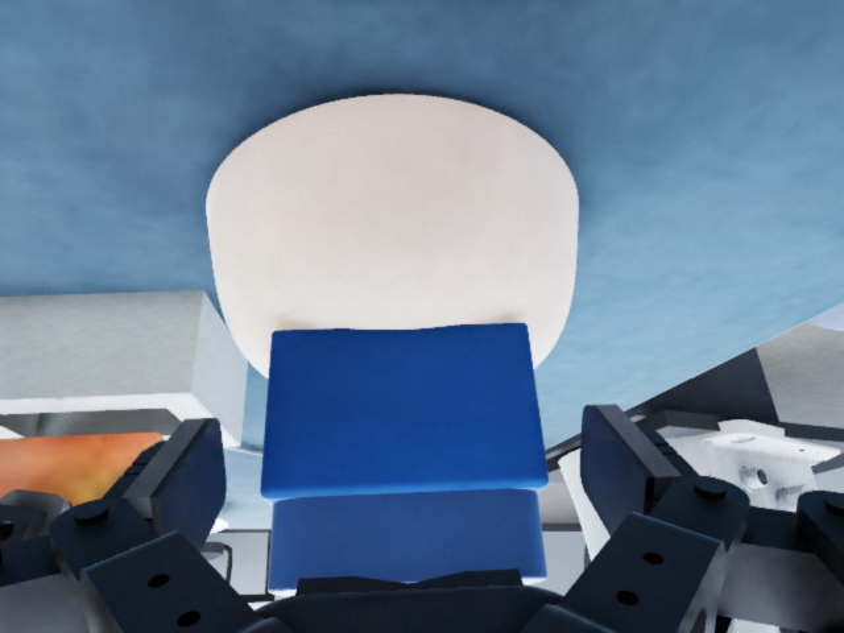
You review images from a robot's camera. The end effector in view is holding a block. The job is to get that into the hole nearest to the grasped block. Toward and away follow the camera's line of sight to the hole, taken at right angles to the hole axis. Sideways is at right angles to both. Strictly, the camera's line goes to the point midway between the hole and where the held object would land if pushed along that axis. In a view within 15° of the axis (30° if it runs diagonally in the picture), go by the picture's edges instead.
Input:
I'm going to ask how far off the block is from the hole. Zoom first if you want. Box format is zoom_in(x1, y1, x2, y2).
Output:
zoom_in(0, 300, 320, 620)
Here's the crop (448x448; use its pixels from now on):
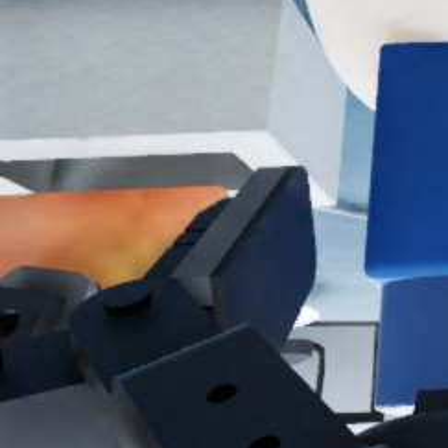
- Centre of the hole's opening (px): [133, 176]
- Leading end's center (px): [128, 211]
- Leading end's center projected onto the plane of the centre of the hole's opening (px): [135, 177]
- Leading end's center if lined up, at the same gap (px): [127, 211]

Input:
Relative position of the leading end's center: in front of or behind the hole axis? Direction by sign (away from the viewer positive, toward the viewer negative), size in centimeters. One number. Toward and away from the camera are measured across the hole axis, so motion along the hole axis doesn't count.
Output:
0.05

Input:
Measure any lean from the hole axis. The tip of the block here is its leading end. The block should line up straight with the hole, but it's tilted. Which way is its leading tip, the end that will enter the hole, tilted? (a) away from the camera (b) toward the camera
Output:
a

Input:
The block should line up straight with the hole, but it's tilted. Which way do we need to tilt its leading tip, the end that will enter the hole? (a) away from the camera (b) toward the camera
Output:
b

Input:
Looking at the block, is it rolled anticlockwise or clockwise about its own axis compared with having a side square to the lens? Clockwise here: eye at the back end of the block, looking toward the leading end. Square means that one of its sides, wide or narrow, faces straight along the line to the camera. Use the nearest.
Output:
Anticlockwise

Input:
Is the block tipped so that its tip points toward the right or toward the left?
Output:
Its tip points toward the right.

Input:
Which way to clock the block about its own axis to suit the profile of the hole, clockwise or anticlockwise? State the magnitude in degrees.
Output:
Clockwise, 1°
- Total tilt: 6°
